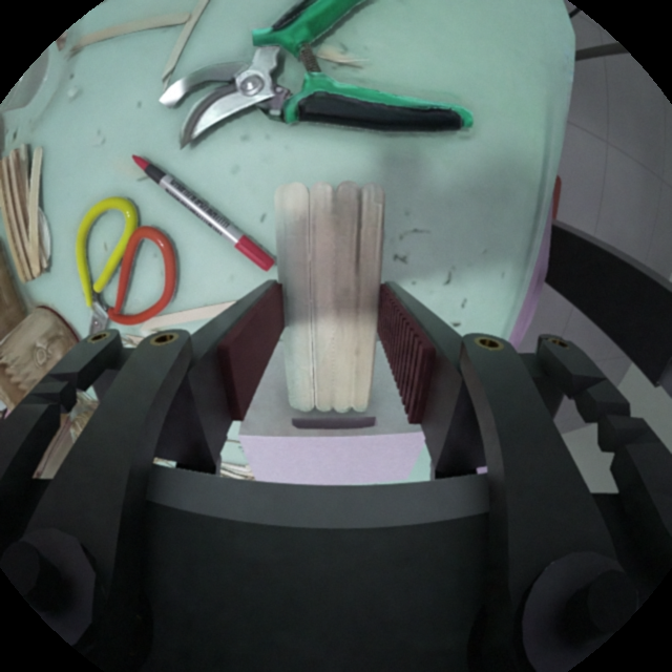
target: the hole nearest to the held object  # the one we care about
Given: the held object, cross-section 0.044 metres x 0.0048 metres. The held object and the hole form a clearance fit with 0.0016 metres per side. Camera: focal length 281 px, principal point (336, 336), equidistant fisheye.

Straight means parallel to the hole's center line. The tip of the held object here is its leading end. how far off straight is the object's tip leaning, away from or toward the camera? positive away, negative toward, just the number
-7°
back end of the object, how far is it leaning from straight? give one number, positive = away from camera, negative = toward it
+7°
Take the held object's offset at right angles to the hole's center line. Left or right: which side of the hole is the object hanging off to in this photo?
left
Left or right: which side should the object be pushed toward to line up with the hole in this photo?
right
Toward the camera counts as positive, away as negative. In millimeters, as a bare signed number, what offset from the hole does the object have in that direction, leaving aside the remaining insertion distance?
-7
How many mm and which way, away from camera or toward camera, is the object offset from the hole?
7 mm away from the camera.
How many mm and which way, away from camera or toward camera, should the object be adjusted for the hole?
7 mm toward the camera.
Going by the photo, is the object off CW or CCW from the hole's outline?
It's off 3° CW.
